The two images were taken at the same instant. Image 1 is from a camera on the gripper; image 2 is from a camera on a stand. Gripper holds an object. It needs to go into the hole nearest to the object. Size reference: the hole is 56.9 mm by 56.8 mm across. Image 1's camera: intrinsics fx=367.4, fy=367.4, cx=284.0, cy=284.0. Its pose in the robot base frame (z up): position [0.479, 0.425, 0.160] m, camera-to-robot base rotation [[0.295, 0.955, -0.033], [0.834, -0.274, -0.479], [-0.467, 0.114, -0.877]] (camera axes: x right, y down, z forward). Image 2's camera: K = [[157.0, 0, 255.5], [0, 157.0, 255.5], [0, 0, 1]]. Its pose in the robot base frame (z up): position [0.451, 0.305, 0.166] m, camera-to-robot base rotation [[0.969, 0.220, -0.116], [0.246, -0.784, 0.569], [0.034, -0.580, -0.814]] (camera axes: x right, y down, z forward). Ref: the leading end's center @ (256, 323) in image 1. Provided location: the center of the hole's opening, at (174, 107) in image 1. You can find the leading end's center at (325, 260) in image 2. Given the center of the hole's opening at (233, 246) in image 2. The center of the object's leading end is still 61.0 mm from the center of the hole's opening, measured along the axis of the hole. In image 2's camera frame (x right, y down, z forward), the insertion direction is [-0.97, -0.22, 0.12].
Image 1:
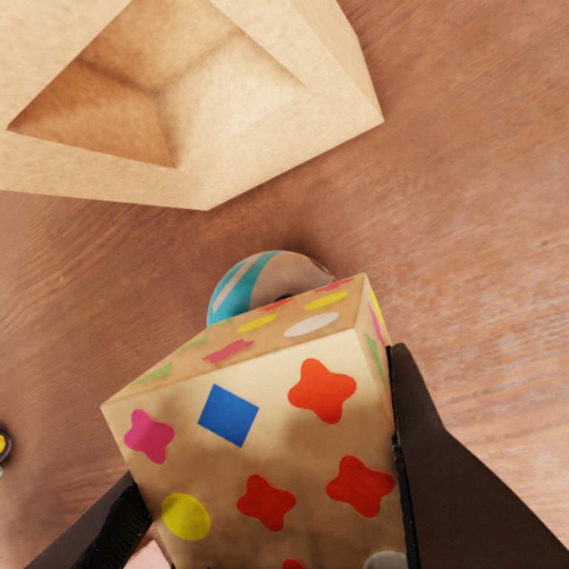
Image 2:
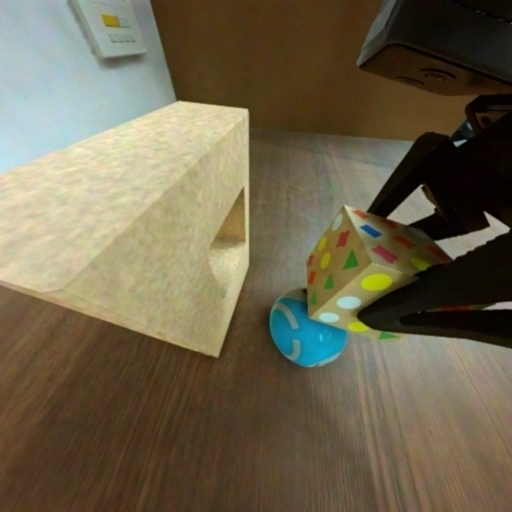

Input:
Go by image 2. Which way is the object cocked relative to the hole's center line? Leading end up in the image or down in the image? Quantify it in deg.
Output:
Up, 5°
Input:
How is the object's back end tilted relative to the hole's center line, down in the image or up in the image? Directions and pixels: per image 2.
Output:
Down
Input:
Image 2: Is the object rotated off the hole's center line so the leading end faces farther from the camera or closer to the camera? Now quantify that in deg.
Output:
Closer, 7°
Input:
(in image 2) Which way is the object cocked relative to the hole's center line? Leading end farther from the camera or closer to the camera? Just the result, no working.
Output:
Closer
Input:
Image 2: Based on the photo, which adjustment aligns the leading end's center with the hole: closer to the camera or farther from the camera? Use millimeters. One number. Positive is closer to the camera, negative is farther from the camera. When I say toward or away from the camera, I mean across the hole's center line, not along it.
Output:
3.2
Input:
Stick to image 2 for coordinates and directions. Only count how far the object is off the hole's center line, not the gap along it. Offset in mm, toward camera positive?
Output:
-3.2 mm
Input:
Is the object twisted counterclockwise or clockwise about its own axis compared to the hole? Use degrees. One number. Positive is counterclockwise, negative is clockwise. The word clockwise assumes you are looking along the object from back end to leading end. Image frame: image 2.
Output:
-11
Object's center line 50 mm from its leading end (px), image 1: (325, 493)
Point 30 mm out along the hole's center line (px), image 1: (206, 214)
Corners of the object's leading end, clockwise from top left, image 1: (95, 402), (211, 322), (365, 269), (354, 324)
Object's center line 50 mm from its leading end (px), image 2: (397, 283)
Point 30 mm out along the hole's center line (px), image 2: (276, 255)
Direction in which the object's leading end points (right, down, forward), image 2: [-0.95, -0.30, -0.01]
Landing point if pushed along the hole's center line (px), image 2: (235, 241)
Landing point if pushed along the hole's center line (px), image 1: (188, 98)
